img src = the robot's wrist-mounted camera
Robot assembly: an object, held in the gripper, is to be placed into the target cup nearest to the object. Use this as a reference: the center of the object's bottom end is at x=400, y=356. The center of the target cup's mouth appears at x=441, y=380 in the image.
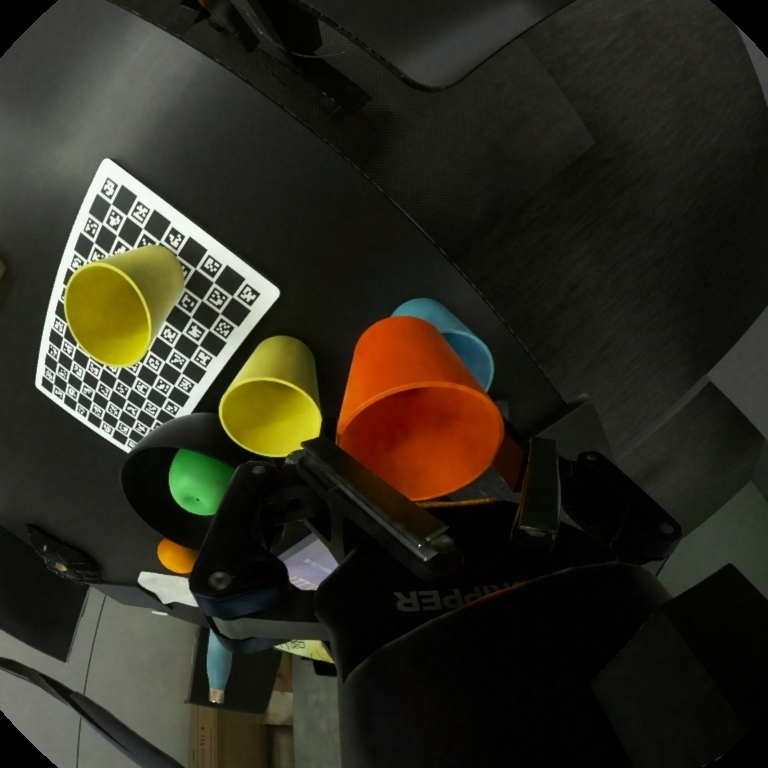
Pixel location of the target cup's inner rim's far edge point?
x=452, y=416
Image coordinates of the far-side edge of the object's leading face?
x=413, y=389
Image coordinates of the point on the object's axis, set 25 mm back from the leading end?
x=405, y=379
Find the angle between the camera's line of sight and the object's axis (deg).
33
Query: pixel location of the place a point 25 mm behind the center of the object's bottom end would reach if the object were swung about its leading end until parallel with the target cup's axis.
x=406, y=379
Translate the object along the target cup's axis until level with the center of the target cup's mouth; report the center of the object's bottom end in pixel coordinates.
x=399, y=352
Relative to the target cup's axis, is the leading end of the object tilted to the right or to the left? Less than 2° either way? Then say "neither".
neither
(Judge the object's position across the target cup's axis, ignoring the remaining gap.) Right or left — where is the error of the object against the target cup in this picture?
Left
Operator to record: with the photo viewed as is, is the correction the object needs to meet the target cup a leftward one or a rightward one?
Rightward
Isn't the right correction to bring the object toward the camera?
No
